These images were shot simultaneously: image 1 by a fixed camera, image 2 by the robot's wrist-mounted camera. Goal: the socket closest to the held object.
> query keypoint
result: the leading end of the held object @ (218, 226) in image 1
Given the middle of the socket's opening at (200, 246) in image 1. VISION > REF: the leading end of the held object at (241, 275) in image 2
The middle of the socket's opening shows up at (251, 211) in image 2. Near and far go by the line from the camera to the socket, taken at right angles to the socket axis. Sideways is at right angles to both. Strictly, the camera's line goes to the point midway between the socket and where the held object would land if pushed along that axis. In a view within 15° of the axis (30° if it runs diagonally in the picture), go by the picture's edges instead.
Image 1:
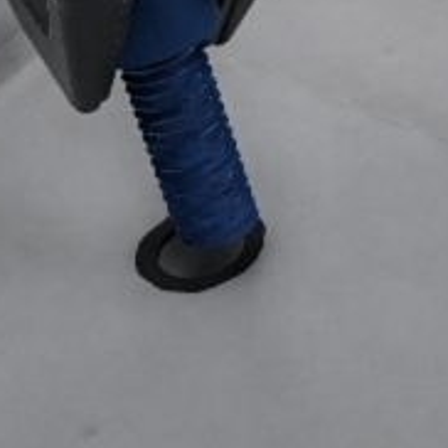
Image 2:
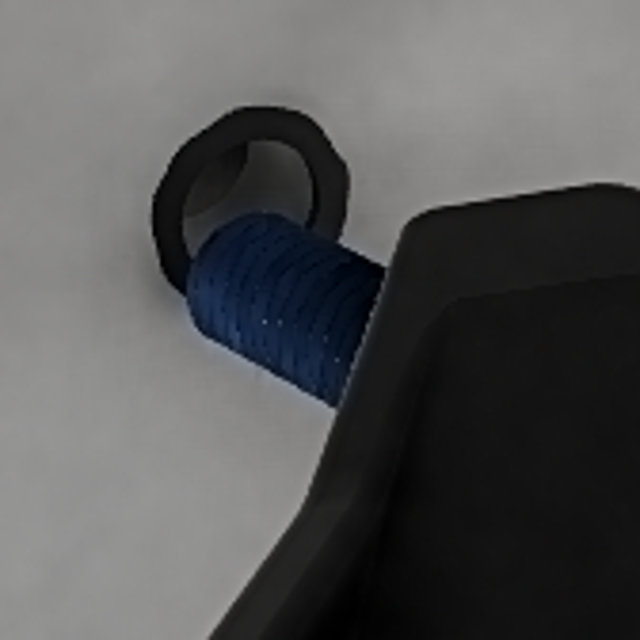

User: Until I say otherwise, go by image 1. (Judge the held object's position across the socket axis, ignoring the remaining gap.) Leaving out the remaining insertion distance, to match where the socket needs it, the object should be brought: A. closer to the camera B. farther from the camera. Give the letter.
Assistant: B
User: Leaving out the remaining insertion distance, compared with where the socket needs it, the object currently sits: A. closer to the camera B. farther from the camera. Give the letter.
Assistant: A
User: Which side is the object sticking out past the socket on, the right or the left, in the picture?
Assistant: right
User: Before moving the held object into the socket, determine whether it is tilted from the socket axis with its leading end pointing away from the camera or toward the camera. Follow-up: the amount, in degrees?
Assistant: Toward, 12.1°
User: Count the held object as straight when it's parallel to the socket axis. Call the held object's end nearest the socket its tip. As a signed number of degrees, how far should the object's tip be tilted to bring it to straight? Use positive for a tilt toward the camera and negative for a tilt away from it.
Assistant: -12.1°
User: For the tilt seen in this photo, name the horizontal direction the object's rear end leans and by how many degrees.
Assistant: Left, 2.3°
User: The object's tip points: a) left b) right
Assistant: b
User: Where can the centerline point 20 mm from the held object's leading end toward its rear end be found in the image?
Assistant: (153, 40)
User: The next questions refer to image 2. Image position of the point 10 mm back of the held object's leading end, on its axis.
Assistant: (350, 330)
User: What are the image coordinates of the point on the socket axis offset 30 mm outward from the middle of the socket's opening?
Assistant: (502, 430)
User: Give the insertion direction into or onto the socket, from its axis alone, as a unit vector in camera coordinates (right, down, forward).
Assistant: [-0.38, -0.26, 0.89]
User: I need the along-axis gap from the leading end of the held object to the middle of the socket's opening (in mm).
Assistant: 3.5 mm
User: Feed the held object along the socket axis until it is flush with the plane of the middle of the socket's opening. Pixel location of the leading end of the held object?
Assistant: (216, 252)
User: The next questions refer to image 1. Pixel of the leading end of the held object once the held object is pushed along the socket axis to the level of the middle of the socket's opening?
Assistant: (226, 254)
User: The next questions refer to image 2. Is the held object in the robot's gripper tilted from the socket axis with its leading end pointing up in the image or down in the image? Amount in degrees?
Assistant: Down, 10.4°
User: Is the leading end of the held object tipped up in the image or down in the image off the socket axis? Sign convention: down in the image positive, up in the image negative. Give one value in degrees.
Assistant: 10.4
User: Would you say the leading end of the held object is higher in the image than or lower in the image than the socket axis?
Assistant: Lower
